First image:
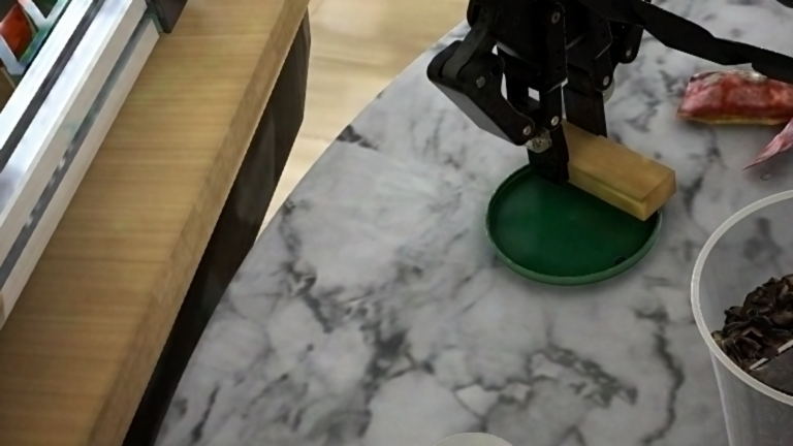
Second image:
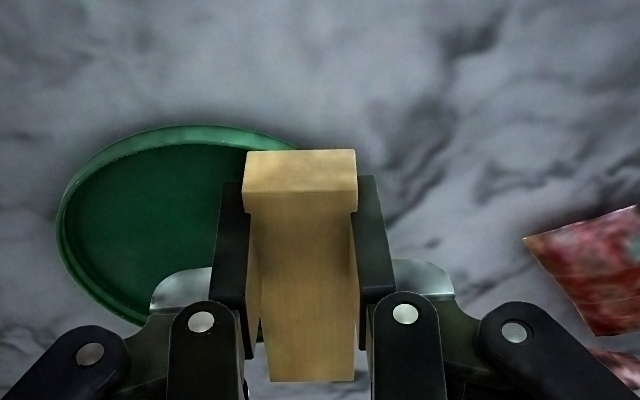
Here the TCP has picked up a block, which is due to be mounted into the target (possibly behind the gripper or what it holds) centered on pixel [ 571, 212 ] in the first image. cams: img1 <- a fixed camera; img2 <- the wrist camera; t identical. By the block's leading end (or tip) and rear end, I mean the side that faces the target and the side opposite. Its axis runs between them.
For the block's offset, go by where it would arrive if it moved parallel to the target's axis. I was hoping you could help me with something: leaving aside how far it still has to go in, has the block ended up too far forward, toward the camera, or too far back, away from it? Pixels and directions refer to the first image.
back
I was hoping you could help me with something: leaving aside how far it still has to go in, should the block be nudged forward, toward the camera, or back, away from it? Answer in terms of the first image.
forward
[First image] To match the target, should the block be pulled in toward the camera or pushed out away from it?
Pulled in
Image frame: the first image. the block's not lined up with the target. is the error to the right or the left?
to the right
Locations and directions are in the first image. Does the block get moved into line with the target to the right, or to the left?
left
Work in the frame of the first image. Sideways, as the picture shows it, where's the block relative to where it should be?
Too far right
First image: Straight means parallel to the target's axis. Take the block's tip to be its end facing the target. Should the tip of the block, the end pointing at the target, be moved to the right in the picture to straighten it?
No
